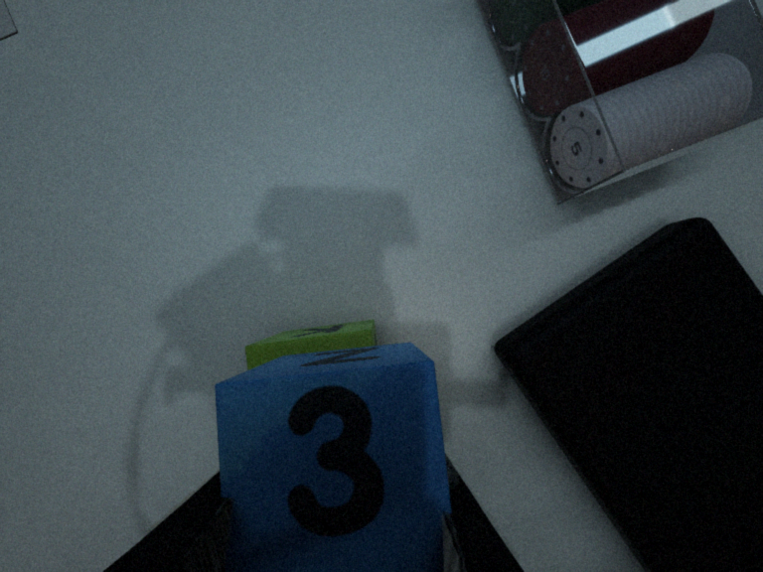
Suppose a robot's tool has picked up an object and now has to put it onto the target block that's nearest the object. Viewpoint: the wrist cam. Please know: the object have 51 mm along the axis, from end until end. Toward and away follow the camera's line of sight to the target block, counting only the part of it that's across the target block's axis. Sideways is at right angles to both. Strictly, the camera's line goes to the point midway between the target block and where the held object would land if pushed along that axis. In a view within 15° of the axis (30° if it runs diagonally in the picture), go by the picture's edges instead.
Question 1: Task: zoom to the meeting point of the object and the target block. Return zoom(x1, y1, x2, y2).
zoom(210, 230, 550, 570)
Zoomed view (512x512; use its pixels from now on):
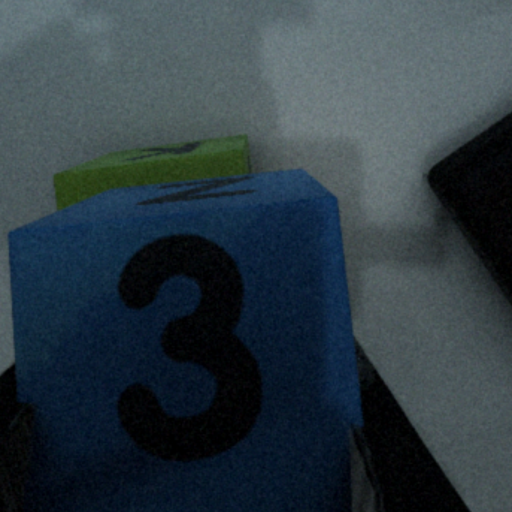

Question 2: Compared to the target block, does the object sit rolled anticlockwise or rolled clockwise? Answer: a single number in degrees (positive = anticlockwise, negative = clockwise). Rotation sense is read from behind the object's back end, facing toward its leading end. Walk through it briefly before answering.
Across its leading end, its midline runs from (117, 290) to (314, 269)
Matched to the target block, that would run from (117, 293) to (314, 266)
So it's rolled about 2° clockwise
Final answer: -2

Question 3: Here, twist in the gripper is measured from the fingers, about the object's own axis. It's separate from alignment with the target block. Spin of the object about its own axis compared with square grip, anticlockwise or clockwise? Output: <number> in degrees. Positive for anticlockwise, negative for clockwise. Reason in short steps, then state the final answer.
Across its leading end, its midline runs from (117, 290) to (314, 269)
Square in the fingers, that would run from (117, 275) to (315, 284)
So it's rolled about 9° anticlockwise
Final answer: 9

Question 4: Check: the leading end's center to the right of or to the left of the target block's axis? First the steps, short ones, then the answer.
Leading end at (216, 279), target block at (159, 256)
Gap along the axis ≈ 6.2 mm
Pushed straight on, it lands at (218, 270)
Its miss has a component of 60.0 px to the right
Scale that way ≈ 3.85 px/mm
Offset = 60.0 / 3.85 = 15.6 mm
Final answer: Right

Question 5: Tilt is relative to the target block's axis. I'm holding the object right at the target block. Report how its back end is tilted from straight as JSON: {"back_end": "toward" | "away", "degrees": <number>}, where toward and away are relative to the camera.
{"back_end": "toward", "degrees": 4}
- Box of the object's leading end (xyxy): [109, 168, 326, 396]
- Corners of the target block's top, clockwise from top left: (50, 173), (243, 147), (268, 339), (74, 365)
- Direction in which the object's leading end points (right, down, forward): [-0.01, 0.09, 1.00]
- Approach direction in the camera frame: [0.00, 0.02, 1.00]
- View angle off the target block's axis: 21°
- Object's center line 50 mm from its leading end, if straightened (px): (184, 413)
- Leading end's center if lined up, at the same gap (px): (154, 264)
